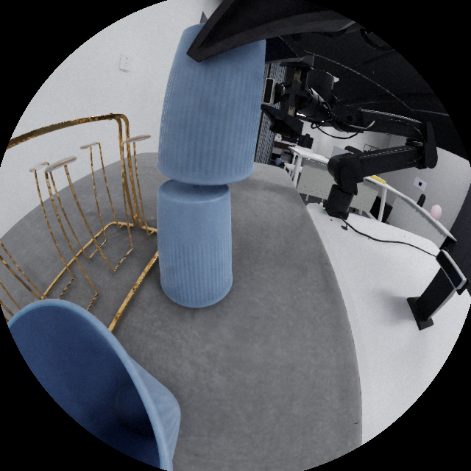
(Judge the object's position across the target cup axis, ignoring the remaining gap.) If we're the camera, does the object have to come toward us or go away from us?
toward us

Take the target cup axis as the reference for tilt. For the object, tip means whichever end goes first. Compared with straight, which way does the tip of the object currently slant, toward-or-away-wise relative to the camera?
Away from the camera

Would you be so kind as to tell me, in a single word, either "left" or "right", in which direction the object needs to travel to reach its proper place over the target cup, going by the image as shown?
left

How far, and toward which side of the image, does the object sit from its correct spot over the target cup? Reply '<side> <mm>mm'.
right 8.5mm
